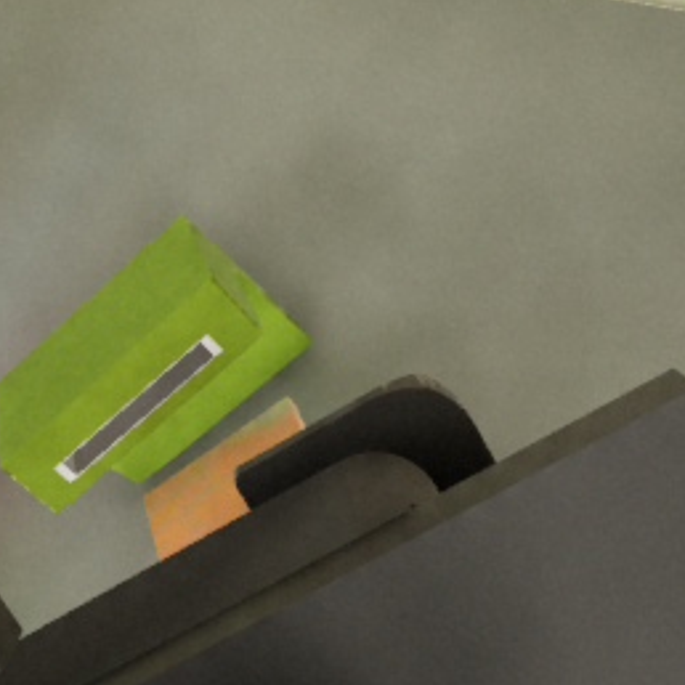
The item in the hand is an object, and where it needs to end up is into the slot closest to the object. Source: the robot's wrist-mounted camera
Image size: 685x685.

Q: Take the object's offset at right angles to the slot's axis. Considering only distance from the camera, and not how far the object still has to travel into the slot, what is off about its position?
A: It is too far from the camera
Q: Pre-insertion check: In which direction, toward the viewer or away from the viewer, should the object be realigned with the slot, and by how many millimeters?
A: Toward the viewer, 11.0 mm
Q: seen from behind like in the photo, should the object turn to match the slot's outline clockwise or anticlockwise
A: anticlockwise
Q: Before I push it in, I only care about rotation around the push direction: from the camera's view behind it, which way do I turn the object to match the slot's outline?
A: Counterclockwise
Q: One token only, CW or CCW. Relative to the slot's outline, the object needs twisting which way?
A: CCW
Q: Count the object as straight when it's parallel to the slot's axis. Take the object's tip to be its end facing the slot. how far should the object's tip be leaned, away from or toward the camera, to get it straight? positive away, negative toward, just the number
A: +10°
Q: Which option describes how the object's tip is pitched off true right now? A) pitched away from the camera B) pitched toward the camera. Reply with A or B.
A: B
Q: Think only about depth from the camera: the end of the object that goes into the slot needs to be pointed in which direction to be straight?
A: Away from the camera
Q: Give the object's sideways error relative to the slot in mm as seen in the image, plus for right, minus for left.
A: +11.2 mm
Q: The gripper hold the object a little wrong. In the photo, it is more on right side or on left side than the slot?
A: Right side
